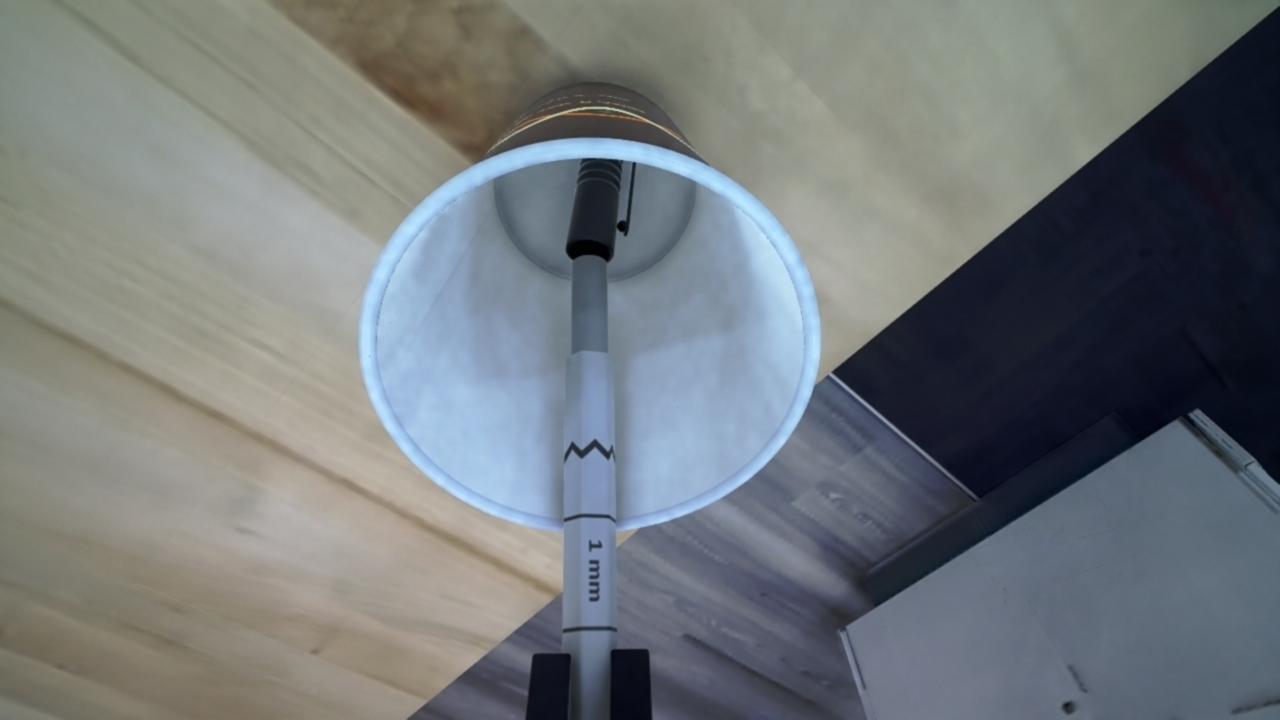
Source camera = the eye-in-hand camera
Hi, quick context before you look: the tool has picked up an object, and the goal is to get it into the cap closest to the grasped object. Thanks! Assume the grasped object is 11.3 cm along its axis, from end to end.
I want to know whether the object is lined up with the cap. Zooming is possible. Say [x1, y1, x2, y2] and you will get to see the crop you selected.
[500, 200, 660, 360]
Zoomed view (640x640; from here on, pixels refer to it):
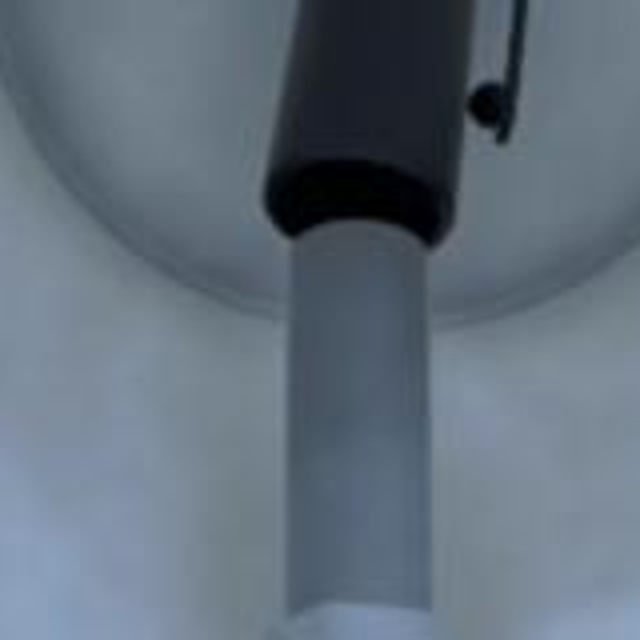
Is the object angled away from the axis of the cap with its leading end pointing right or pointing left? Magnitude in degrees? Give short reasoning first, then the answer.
Leading end at (358,259)
20 mm back along its center line: (358,540)
If it were straight, that would be at (320,540)
The difference has a component of 37.5 px right
At about 16.67 px/mm, that's 37.5 / 16.67 = 2.2 mm
Its rear end leans asin(2.2 / 20) = 6° that way, so its leading end points left
=> Left, 6 degrees
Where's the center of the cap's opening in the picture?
(358,212)
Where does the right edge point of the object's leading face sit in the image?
(429,262)
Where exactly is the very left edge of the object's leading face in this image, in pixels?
(286,255)
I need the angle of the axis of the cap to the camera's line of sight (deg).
57 degrees
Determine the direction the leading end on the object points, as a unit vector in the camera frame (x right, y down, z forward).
[-0.03, -0.90, 0.43]
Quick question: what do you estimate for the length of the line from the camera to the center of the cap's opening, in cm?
18.5 cm
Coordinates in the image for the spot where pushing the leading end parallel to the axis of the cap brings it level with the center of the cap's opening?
(363,218)
